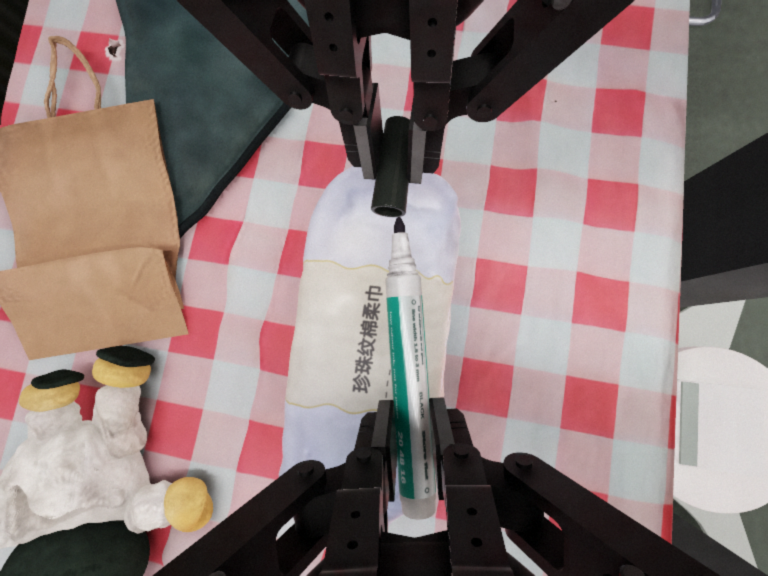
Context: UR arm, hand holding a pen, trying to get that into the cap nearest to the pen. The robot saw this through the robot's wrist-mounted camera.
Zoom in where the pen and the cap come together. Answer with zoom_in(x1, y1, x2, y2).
zoom_in(350, 170, 460, 280)
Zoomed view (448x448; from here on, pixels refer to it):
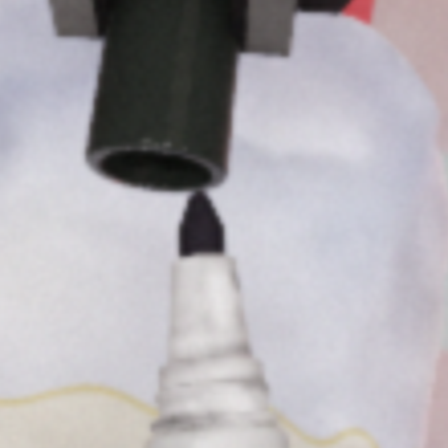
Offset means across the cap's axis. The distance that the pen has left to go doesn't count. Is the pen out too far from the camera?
No
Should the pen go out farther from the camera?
Yes
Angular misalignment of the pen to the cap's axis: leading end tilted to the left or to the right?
Left
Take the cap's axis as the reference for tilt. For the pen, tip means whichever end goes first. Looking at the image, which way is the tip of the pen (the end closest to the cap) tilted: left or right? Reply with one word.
left
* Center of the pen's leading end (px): (198,192)
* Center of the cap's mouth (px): (155,170)
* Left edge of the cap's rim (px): (99,163)
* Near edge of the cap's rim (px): (157,152)
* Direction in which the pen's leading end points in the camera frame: [-0.07, -1.00, 0.06]
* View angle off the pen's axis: 76.2°
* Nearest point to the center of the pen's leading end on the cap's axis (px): (151,200)
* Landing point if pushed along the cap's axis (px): (202,161)
